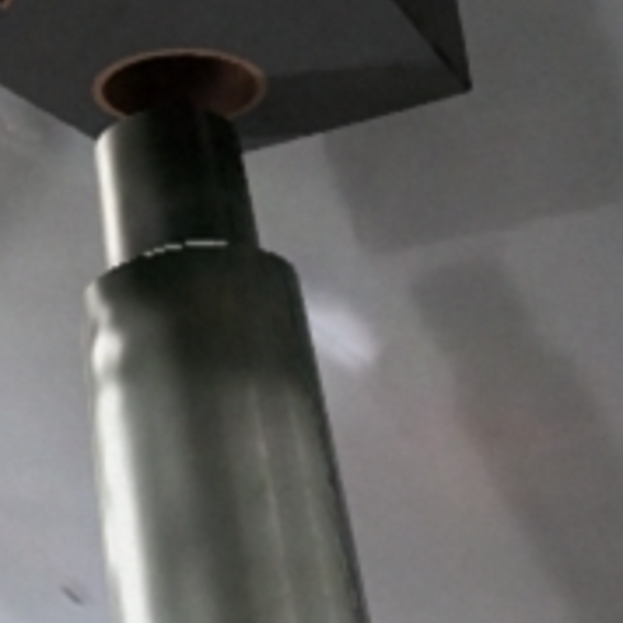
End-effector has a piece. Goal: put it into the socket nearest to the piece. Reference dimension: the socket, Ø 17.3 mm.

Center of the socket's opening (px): [180, 90]
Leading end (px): [167, 149]
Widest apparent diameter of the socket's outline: 158 px
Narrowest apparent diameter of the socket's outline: 70 px
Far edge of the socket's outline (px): [180, 123]
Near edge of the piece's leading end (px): [164, 106]
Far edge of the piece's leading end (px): [170, 188]
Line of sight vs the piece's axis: 56°
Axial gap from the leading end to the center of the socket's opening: 4.7 mm
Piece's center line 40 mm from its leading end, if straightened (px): [176, 507]
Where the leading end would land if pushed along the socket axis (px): [166, 112]
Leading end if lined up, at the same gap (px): [181, 130]

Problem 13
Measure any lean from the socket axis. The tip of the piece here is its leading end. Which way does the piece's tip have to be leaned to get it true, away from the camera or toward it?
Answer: Toward

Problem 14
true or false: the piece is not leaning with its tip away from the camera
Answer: false

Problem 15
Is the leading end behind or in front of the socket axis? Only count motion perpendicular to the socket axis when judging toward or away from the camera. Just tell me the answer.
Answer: Behind

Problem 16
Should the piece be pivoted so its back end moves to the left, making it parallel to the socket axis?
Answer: Yes

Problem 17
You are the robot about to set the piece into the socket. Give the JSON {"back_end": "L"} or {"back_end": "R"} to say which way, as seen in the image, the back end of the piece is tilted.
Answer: {"back_end": "R"}
